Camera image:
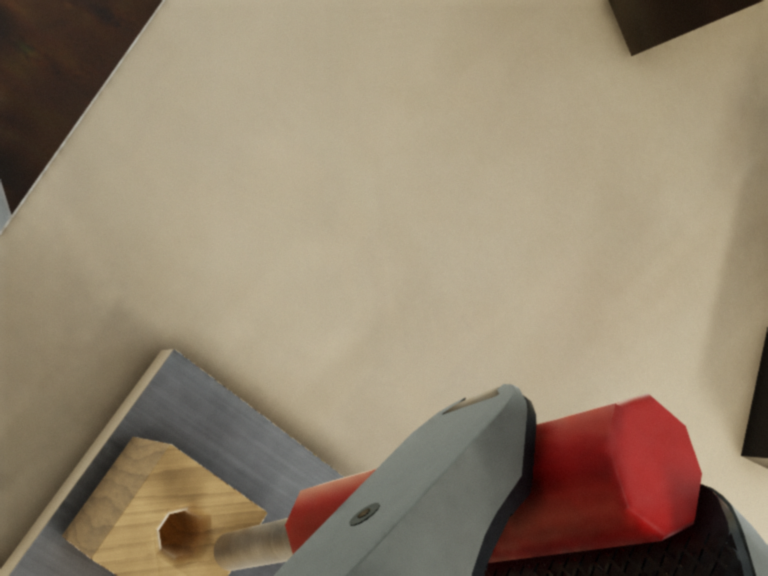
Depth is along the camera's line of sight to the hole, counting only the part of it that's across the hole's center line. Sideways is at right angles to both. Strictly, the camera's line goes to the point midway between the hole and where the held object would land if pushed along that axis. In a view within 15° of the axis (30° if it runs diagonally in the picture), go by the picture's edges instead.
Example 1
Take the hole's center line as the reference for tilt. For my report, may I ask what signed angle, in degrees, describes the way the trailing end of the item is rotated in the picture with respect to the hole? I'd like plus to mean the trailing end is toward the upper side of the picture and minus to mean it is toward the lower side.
+16°
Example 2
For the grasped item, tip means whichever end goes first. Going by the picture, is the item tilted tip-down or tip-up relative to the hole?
tip-down
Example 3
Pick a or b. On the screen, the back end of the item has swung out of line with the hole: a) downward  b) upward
b
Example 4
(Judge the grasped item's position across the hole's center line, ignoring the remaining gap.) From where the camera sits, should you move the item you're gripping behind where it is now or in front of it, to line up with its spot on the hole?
In front
